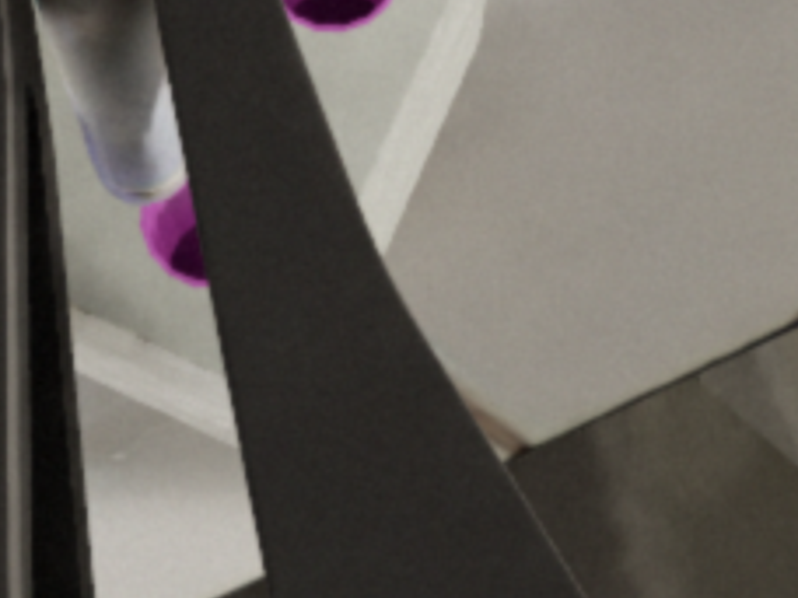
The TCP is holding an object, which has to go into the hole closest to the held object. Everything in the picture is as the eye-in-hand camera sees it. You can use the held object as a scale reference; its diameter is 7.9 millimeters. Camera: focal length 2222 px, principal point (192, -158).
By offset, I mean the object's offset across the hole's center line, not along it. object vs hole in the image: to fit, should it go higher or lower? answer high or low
high

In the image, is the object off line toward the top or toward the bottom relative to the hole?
Toward the bottom

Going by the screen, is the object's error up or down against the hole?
The error is down on the screen.

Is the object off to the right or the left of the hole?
It's off to the left.
